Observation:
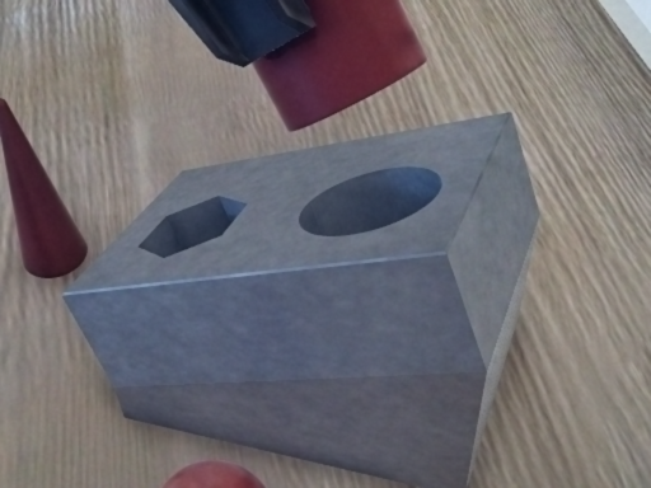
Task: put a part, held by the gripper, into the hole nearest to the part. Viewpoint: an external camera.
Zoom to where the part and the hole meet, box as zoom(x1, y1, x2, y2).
zoom(250, 0, 650, 400)
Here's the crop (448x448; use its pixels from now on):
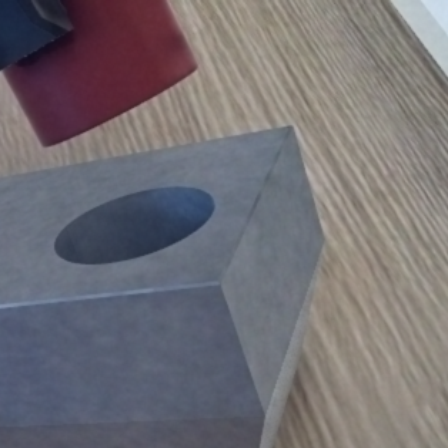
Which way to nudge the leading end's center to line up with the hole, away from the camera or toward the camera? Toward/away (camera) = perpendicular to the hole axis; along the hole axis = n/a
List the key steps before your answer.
Leading end at [120, 108], hole at [132, 224]
Gap along the axis ≈ 30.9 mm
Pushed straight in, it lands at [161, 223]
Its miss has a component of 9.4 px toward the camera
Scale that way ≈ 1.69 px/mm
Offset = 9.4 / 1.69 = 5.6 mm
Answer: Away
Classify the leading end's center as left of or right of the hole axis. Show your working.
Leading end at [120, 108], hole at [132, 224]
Gap along the axis ≈ 30.9 mm
Pushed straight in, it lands at [161, 223]
Its miss has a component of 27.1 px right
Scale that way ≈ 4.09 px/mm
Offset = 27.1 / 4.09 = 6.6 mm
Answer: Right
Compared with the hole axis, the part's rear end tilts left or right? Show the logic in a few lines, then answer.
Leading end at [120, 108]
20 mm back along its center line: [79, 30]
If it were straight, that would be at [91, 27]
The difference has a component of 11.8 px left
At about 4.49 px/mm, that's 11.8 / 4.49 = 2.6 mm
Its rear end leans asin(2.6 / 20) = 7° that way, so its leading end points right
Answer: Left
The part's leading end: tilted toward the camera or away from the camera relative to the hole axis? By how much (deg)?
13° toward
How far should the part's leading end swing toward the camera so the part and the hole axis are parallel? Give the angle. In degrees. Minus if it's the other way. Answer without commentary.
-13
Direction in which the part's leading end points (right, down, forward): [0.47, 0.86, 0.22]
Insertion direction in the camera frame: [0.34, 0.83, 0.44]
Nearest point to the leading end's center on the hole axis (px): [91, 112]
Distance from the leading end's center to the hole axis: 8.6 mm
